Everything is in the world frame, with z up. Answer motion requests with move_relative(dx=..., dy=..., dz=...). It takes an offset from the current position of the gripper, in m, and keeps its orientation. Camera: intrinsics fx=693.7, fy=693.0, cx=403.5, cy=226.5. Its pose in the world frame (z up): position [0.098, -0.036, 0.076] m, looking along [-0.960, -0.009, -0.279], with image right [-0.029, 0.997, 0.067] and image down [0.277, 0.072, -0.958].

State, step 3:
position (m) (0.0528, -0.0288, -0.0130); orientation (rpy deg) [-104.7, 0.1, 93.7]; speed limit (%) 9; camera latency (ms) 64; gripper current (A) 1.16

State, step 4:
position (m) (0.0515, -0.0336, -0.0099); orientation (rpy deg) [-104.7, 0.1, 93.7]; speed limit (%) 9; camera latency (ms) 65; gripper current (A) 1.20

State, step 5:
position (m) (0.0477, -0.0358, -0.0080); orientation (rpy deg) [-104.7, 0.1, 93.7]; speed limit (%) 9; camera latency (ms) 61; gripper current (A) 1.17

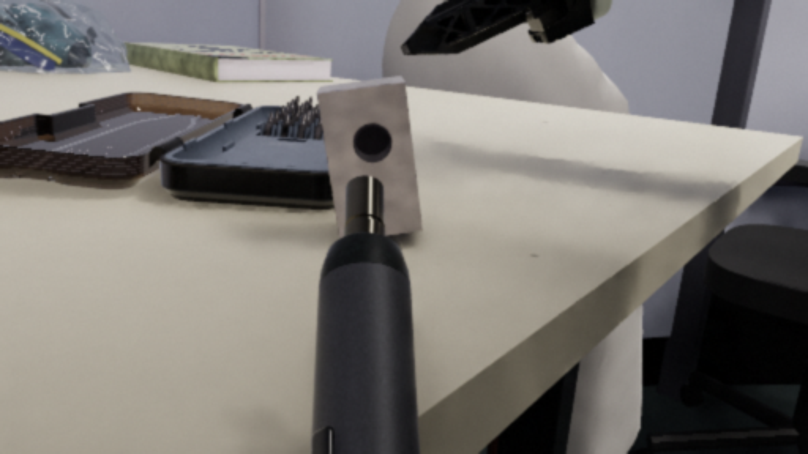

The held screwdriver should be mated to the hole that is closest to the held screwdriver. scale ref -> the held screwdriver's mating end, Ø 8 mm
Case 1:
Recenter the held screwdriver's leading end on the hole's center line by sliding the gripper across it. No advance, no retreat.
move_relative(dx=-0.0004, dy=0.0039, dz=-0.0081)

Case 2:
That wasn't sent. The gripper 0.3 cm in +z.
move_relative(dx=0.0000, dy=0.0000, dz=0.0030)
